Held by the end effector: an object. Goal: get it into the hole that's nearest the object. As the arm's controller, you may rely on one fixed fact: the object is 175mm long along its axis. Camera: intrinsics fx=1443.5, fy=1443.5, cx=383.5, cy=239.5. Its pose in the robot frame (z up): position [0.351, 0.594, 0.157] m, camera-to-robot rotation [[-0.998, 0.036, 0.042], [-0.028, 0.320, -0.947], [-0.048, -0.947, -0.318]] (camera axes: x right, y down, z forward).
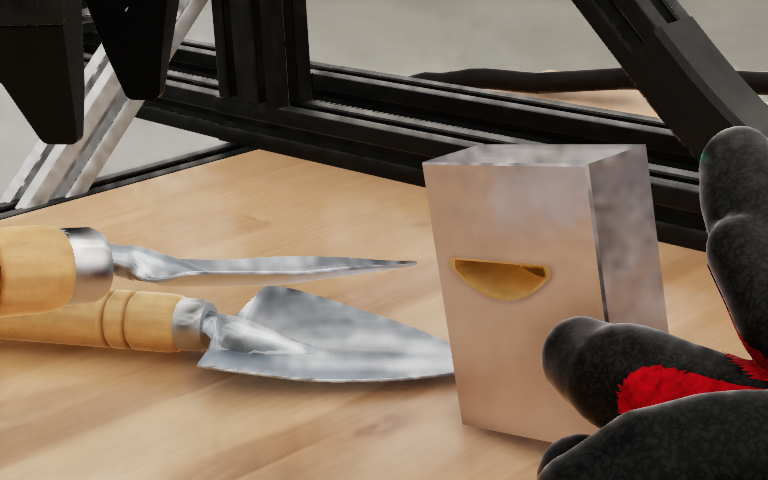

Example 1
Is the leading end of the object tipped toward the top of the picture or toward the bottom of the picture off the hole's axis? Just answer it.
down
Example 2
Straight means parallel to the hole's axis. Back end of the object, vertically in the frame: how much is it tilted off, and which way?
12°, up
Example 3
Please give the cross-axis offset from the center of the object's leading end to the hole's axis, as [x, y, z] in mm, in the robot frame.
[-6.4, 6.5, -7.3]
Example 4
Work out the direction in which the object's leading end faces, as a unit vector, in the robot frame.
[-0.78, -0.60, -0.18]
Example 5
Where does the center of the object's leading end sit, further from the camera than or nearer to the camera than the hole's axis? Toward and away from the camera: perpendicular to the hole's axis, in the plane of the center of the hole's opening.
further
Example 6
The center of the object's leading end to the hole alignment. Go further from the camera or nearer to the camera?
nearer
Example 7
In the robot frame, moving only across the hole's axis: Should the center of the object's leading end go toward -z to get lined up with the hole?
yes
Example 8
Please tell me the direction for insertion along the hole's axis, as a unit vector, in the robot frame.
[-0.71, -0.71, 0.00]
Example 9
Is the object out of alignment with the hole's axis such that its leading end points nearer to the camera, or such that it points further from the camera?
nearer
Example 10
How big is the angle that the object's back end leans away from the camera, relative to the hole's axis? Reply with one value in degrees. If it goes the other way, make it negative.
2
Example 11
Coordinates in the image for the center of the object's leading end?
(415, 262)
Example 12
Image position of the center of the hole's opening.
(500, 280)
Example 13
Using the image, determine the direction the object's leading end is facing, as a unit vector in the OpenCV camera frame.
[0.80, -0.05, 0.59]
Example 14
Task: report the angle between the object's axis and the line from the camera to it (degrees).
52
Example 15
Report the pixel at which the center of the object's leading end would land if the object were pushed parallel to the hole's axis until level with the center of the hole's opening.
(470, 242)
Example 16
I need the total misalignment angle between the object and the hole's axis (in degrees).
12
